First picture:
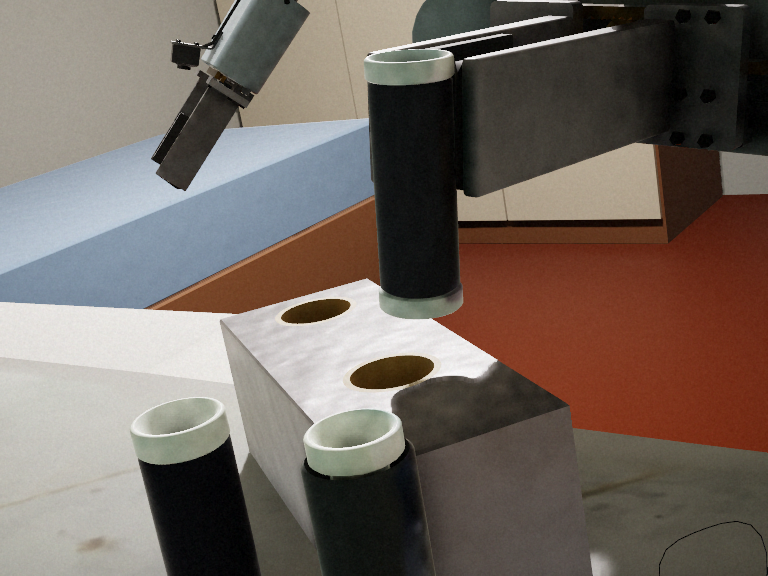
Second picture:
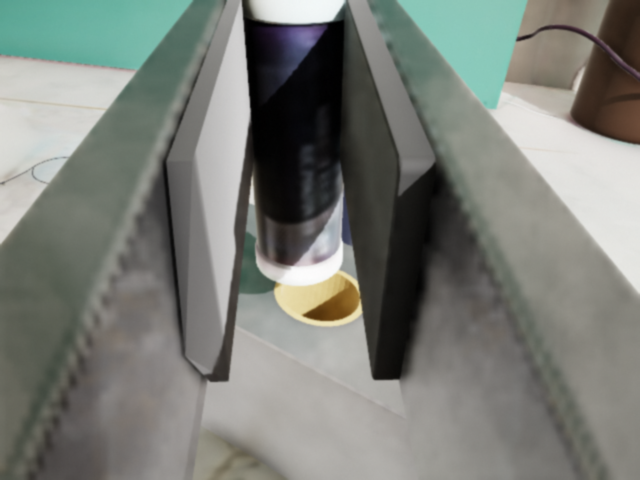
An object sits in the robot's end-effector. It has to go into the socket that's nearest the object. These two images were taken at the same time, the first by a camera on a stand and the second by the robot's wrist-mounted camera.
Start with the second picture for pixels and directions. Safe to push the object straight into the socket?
No. Swing the object's tail end 7 degrees to the right and 3 degrees away from the viewer, pivoting on its bottom. Move the object 6 mm to the right and 7 mm away from the viewer. Then guide it straight in.
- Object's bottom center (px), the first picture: [421, 304]
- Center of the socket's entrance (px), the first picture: [391, 371]
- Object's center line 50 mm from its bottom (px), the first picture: [410, 89]
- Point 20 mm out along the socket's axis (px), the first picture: [377, 291]
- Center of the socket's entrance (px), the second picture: [320, 293]
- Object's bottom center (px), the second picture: [299, 258]
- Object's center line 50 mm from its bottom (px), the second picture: [296, 26]
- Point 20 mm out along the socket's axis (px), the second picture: [332, 228]
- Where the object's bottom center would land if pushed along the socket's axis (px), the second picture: [292, 308]
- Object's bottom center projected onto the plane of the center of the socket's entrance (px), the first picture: [431, 364]
